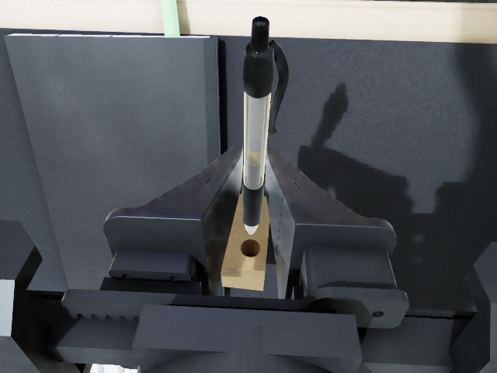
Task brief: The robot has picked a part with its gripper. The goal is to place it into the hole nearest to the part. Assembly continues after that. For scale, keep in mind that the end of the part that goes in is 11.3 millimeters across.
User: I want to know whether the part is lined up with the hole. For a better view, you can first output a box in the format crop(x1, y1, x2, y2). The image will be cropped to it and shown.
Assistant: crop(190, 200, 290, 300)
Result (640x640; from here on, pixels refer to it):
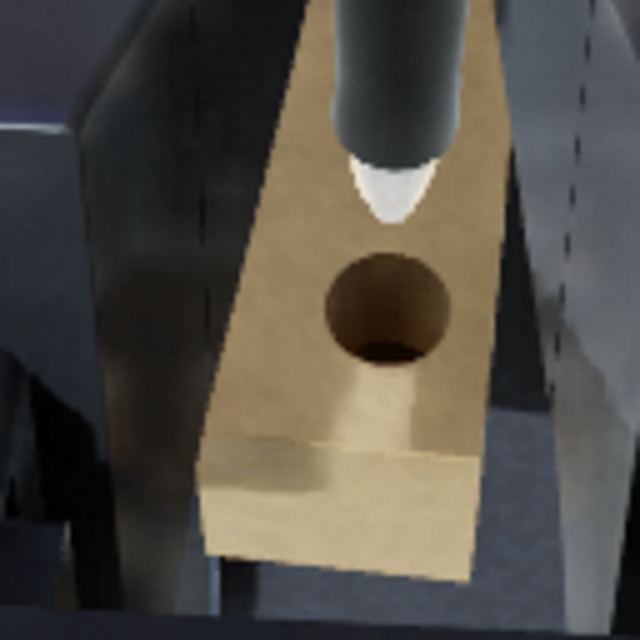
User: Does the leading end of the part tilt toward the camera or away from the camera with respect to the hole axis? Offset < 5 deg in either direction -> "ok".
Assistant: ok
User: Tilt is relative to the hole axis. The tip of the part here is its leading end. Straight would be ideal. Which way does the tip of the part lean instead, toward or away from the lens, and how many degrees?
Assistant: Away from the lens, 3°
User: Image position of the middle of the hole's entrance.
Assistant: [387, 308]
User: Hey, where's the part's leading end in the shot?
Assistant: [391, 205]
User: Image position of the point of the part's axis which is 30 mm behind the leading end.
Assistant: [398, 47]
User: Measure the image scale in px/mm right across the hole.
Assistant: 9.9
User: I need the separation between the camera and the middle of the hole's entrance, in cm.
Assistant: 25.8 cm
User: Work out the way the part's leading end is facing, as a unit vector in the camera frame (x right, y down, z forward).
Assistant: [-0.02, 0.55, 0.84]
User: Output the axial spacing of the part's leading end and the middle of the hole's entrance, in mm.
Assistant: 21 mm
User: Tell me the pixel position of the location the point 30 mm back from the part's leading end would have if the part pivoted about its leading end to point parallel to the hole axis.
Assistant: [395, 32]
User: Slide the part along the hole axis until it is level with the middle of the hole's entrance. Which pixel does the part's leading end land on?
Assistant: [388, 308]
